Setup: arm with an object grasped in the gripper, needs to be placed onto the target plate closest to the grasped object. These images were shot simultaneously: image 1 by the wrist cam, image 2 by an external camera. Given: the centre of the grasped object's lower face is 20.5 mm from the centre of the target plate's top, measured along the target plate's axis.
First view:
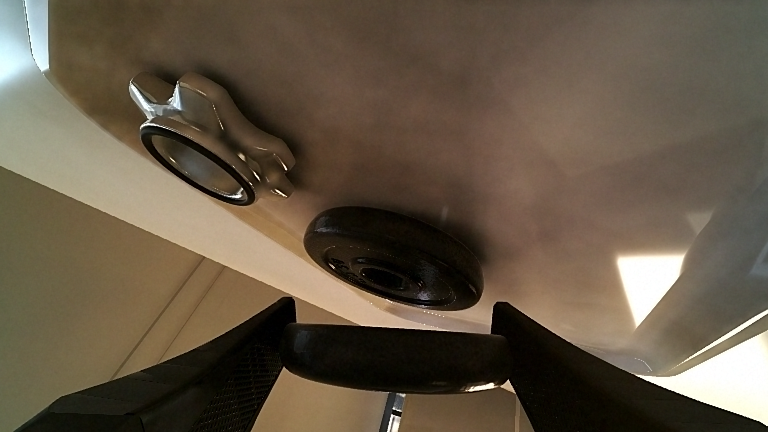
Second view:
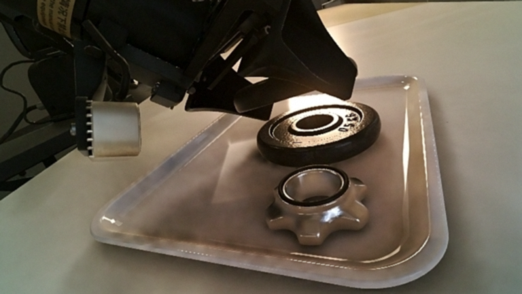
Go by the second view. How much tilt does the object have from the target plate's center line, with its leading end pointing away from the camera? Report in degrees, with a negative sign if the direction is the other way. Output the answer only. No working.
-15
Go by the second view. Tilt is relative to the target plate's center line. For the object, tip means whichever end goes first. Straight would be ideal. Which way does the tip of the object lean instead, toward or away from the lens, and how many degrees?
Toward the lens, 15°
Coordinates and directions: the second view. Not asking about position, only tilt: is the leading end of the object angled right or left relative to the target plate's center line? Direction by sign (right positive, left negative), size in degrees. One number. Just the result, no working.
5
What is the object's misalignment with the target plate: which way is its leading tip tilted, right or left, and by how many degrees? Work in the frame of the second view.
Right, 5 degrees
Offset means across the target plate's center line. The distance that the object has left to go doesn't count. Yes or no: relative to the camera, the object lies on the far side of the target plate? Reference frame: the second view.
Yes
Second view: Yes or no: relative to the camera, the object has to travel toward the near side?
Yes
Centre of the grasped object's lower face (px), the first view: [393, 329]
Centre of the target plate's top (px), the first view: [383, 280]
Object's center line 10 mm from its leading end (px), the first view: [392, 354]
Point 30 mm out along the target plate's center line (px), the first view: [363, 342]
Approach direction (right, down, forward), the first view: [0.31, -0.81, 0.49]
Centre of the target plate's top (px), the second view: [315, 120]
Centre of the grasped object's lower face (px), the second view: [296, 95]
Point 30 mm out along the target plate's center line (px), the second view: [308, 82]
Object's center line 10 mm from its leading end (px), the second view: [292, 82]
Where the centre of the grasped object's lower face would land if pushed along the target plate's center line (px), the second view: [301, 120]
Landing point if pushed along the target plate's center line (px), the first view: [405, 285]
